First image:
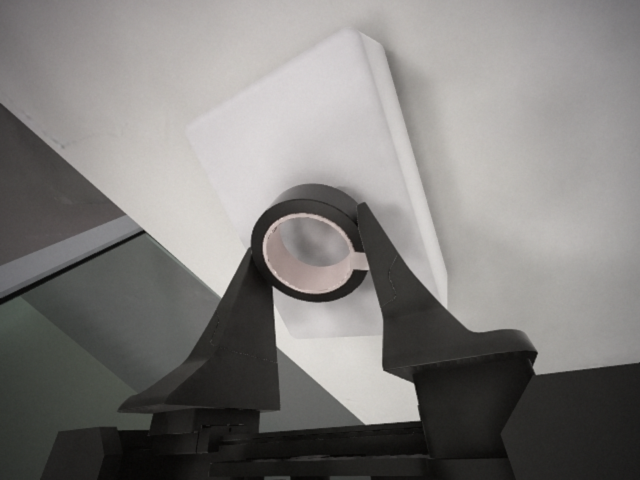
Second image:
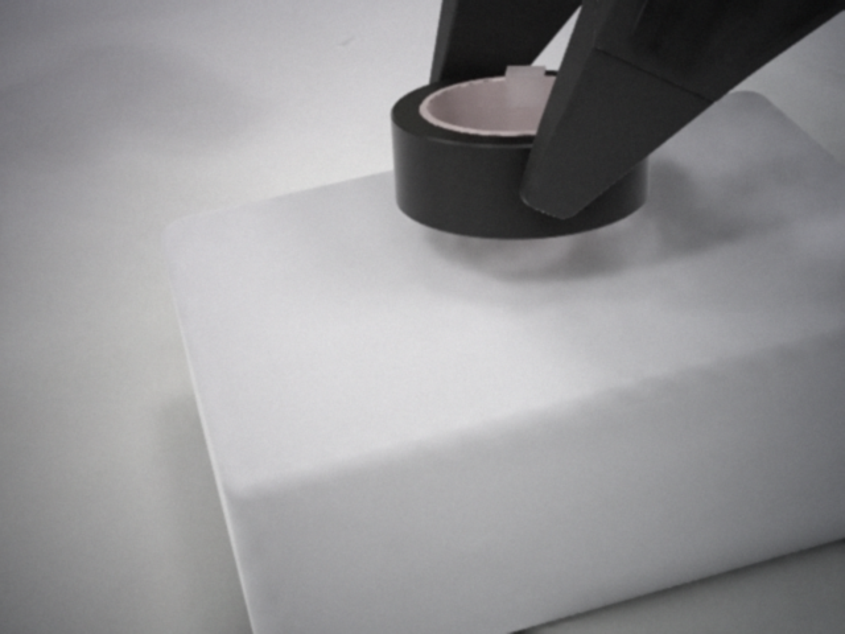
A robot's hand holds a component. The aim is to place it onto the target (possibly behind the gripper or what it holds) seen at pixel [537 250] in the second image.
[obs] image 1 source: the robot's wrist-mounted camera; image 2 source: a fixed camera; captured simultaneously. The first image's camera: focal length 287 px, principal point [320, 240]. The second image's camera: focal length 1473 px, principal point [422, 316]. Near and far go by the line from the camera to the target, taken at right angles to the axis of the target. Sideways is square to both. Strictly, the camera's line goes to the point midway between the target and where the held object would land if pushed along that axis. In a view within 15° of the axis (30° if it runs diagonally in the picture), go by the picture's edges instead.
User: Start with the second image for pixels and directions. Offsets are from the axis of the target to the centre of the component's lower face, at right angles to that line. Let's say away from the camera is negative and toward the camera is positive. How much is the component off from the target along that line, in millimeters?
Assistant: -6.6 mm
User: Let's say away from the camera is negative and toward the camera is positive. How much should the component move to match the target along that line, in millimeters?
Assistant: +6.6 mm
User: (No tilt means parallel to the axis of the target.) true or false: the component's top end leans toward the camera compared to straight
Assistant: false
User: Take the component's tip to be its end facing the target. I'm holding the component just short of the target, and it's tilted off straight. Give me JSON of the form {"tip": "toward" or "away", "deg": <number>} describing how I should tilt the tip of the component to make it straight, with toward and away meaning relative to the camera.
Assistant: {"tip": "away", "deg": 9.2}
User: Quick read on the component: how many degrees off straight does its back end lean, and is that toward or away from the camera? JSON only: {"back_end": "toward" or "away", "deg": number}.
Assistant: {"back_end": "away", "deg": 9.2}
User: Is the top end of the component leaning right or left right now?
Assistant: Right
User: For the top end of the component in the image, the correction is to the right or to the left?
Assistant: left
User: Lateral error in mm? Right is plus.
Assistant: -2.4 mm
